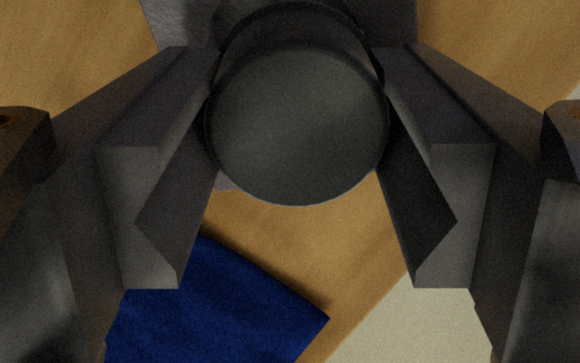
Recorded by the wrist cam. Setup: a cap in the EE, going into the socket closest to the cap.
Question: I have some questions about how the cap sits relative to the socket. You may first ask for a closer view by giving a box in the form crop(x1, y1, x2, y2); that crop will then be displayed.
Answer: crop(150, 0, 470, 320)
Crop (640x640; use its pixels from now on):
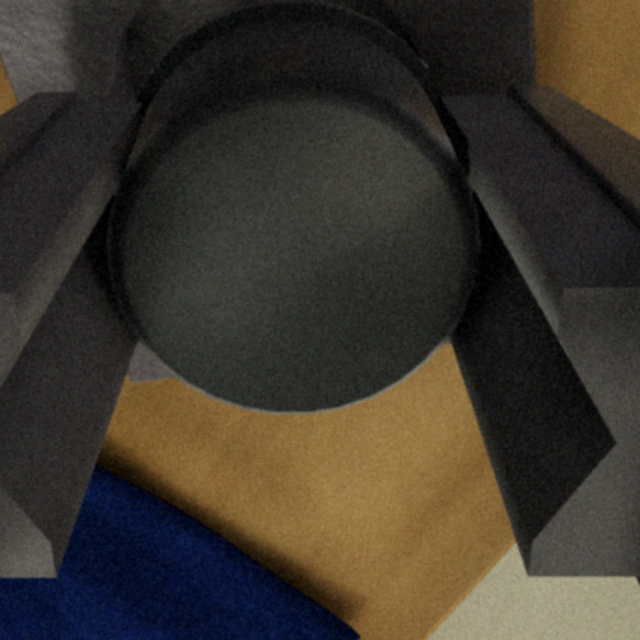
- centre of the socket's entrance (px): [266, 120]

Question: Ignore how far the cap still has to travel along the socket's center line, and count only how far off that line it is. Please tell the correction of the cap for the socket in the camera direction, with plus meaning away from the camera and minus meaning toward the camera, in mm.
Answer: -1 mm
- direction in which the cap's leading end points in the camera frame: [0.00, -0.52, 0.85]
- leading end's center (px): [290, 171]
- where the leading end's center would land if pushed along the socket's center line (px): [293, 133]

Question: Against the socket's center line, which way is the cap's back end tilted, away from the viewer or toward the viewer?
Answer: toward

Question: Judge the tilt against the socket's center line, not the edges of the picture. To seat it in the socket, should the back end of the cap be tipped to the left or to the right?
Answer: left

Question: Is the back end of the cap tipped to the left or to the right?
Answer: right
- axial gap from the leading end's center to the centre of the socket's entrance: 9 mm
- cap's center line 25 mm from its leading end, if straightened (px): [281, 304]
